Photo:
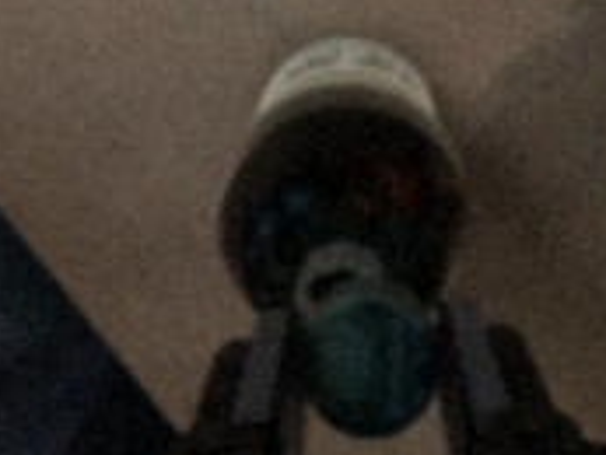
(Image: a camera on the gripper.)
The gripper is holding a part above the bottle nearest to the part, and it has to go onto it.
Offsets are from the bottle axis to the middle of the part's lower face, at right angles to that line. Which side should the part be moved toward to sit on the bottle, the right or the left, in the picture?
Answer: left
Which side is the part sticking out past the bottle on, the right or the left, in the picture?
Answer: right
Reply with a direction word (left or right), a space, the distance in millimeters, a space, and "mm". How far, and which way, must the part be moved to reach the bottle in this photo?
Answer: left 5.1 mm
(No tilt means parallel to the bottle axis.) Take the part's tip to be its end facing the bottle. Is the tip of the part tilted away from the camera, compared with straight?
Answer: Yes
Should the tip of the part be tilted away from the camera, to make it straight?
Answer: No
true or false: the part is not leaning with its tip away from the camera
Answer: false
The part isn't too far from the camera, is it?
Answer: No, it isn't.
